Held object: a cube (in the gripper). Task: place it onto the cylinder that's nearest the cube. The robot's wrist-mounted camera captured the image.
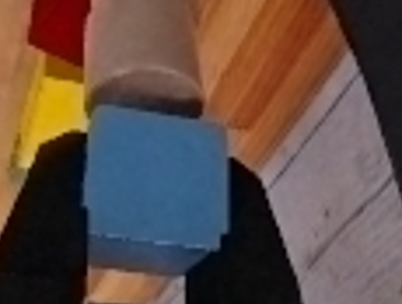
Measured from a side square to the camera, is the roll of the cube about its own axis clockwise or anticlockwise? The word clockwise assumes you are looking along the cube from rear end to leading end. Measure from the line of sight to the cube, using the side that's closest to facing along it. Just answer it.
Clockwise

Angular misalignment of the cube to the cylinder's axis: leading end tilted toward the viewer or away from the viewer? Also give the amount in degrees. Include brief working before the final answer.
If it were straight, the cube would be seen about 52° from end-on
It's seen about 65° from end-on
Its rear end leans 65 - 52 = 13° away from the viewer, so its leading end points toward the viewer
So: Toward, 13°

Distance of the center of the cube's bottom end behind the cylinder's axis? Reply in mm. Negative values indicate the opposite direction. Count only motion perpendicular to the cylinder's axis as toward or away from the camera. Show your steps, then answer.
Leading end at (146, 140), cylinder at (145, 111)
Gap along the axis ≈ 4.5 mm
Pushed straight on, it lands at (146, 125)
Its miss has a component of 14.6 px away from the viewer
Scale that way ≈ 2.68 px/mm
Offset = 14.6 / 2.68 = 5.4 mm
So: +5.4
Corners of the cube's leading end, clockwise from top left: (94, 102), (227, 124), (189, 171), (76, 154)
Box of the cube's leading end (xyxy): [76, 102, 227, 171]
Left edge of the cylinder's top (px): (84, 114)
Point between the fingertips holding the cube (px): (143, 174)
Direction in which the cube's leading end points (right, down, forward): [0.05, -0.83, 0.55]
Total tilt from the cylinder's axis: 14°
